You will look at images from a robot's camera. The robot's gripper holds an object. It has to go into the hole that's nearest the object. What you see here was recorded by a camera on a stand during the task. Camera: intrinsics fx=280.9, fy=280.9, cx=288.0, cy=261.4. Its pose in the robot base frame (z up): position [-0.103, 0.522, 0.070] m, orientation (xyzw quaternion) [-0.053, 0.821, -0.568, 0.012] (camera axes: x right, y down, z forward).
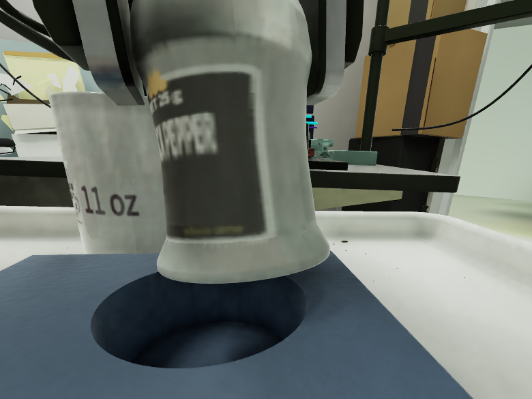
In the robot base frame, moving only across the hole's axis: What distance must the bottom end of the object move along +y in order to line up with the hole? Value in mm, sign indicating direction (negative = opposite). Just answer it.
9.9
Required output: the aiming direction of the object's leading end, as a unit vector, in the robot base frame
[-0.12, 0.10, -0.99]
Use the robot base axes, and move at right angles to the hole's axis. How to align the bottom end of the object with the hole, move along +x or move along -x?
+x
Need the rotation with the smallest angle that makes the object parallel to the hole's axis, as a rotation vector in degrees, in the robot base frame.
[-6, -7, 0]
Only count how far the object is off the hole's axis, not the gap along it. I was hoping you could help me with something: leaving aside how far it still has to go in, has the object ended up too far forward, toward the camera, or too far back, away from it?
back
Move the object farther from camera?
No
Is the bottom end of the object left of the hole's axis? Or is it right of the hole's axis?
Right
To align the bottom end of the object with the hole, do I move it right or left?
Left
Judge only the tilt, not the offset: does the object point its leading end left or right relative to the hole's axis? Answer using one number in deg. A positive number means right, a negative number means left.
5
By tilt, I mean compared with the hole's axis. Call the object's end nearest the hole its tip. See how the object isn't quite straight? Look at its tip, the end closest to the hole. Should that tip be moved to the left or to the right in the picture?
Left
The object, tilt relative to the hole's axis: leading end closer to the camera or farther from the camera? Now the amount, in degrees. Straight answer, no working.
Closer, 8 degrees
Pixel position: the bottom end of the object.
(247, 258)
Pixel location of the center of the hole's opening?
(209, 298)
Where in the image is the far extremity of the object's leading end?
(243, 244)
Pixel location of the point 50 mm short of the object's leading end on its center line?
(224, 46)
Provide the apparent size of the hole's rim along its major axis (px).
217 px
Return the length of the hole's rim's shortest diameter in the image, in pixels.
102 px
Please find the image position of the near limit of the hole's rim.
(201, 367)
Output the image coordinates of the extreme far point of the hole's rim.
(212, 263)
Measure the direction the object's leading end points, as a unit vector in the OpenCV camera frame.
[0.07, 0.97, 0.24]
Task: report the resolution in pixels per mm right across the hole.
4.1
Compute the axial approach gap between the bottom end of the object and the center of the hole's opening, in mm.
7.9 mm
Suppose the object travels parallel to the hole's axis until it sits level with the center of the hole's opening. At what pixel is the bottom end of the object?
(247, 284)
